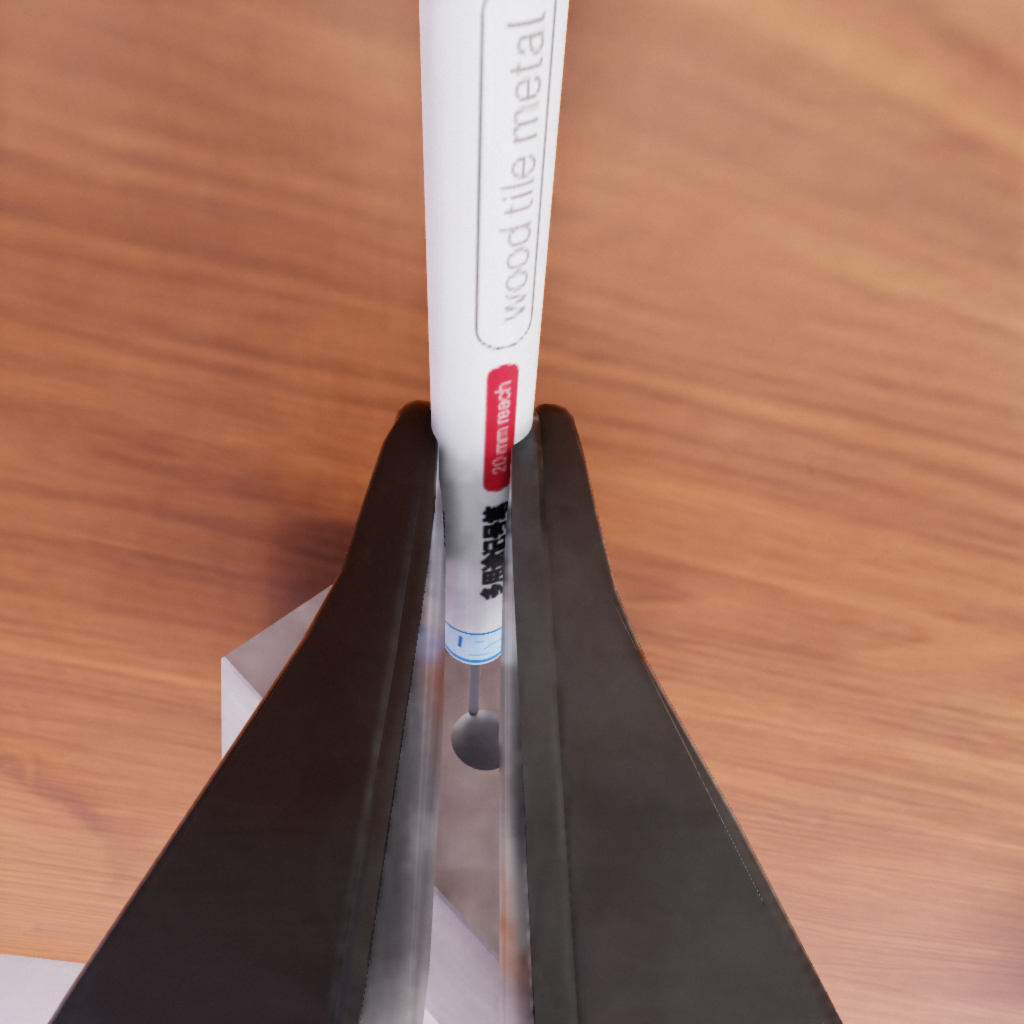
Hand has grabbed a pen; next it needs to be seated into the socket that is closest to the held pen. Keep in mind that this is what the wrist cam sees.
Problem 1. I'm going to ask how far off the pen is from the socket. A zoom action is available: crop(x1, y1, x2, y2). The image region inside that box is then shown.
crop(330, 540, 620, 830)
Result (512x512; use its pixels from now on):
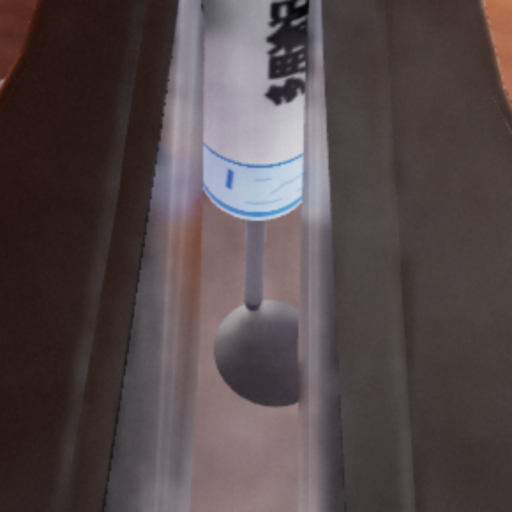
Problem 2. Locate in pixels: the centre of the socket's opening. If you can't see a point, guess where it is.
[271, 352]
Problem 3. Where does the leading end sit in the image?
[253, 307]
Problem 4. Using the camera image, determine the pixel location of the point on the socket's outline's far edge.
[289, 304]
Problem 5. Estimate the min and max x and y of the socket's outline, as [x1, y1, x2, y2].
[213, 300, 327, 407]
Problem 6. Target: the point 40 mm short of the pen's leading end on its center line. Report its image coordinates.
[260, 52]
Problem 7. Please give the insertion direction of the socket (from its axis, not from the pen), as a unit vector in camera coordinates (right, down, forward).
[-0.20, 0.61, 0.77]
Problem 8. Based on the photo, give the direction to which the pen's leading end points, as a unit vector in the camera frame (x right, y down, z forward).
[-0.04, 0.61, 0.79]
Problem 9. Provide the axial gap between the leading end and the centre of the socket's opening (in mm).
14.1 mm
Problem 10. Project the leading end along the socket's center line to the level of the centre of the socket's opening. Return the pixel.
[227, 376]
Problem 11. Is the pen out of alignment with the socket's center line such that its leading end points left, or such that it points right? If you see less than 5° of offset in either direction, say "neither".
Right
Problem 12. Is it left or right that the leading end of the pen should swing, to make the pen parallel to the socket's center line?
Left
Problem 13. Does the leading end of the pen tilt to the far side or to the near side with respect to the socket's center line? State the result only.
Far side
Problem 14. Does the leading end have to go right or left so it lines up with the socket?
Right
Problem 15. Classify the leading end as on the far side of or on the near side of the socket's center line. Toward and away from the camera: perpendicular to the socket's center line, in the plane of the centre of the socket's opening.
Near side
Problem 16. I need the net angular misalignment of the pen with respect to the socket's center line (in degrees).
9.4°
